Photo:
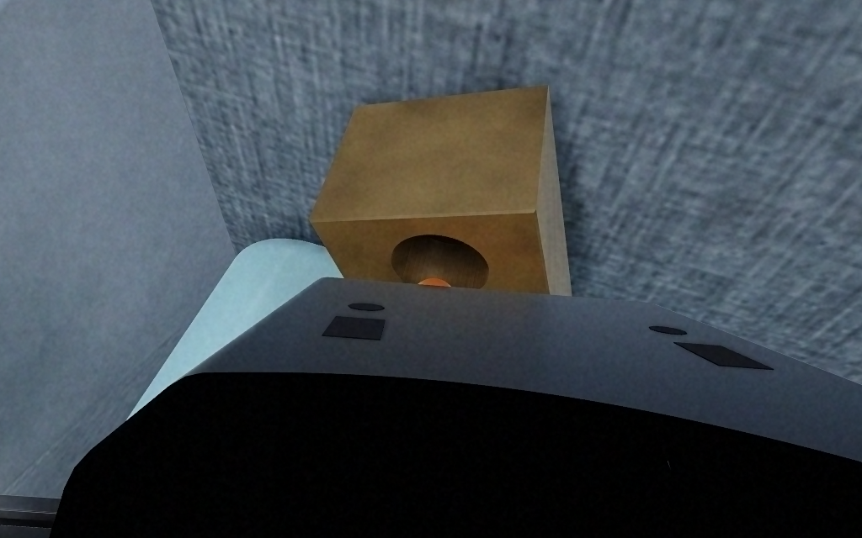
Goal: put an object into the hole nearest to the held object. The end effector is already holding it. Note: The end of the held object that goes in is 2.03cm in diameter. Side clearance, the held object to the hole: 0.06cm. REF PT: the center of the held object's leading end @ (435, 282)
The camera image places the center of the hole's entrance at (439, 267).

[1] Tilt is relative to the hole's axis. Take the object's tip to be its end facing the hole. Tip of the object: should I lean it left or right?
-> Right.
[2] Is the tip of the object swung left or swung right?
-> It's swung left.
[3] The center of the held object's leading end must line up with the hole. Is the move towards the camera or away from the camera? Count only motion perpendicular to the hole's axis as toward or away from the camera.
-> Towards
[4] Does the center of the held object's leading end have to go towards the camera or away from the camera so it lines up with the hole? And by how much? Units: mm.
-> Towards, 4 mm
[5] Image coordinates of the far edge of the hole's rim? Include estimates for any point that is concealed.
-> (433, 294)
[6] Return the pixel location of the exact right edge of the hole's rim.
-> (488, 278)
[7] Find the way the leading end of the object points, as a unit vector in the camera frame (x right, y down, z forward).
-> [0.09, -0.79, 0.61]
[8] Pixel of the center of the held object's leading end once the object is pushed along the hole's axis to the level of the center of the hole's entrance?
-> (436, 278)
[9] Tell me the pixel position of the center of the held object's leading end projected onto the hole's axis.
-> (438, 271)
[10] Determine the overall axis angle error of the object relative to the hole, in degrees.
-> 5°
